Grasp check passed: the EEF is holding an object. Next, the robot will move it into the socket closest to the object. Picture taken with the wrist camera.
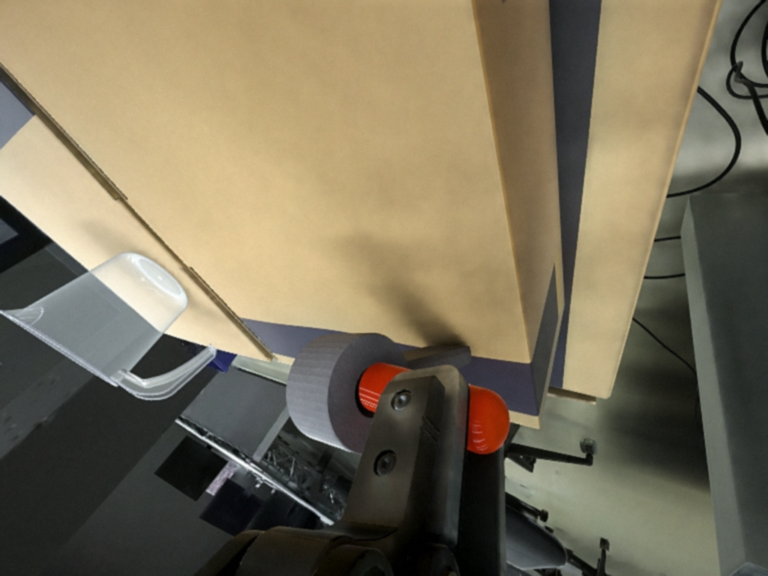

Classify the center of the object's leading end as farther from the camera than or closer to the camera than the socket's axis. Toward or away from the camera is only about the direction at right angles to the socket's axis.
closer
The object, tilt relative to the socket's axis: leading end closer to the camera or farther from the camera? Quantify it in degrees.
3° farther
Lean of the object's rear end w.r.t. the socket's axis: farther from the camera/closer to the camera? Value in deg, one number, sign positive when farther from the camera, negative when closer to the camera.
-3
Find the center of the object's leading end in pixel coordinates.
(376, 386)
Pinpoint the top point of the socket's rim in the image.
(377, 365)
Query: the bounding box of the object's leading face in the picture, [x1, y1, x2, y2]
[358, 362, 394, 410]
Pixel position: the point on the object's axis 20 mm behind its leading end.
(418, 399)
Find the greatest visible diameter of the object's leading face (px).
49
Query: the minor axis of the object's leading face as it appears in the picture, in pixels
35
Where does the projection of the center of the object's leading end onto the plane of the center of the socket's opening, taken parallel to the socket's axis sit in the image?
(371, 385)
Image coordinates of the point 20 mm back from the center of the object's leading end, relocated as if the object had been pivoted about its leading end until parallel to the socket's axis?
(421, 392)
